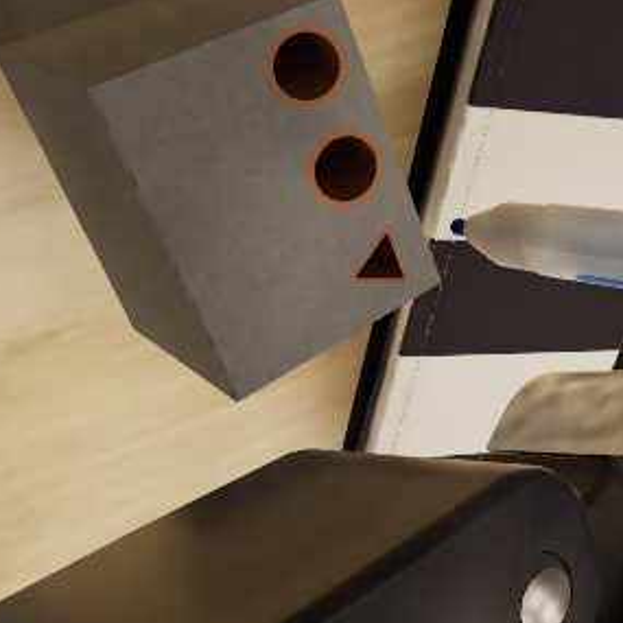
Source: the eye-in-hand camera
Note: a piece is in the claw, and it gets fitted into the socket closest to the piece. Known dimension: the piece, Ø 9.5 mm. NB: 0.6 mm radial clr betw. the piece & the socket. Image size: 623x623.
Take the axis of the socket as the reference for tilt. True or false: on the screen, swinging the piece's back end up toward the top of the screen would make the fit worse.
True
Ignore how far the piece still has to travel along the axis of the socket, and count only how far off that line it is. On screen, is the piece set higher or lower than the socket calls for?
lower
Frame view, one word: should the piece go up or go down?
up
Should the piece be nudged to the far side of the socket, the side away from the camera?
No
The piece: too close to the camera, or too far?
Too far
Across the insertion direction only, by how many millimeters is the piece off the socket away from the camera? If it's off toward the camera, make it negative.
+0.8 mm
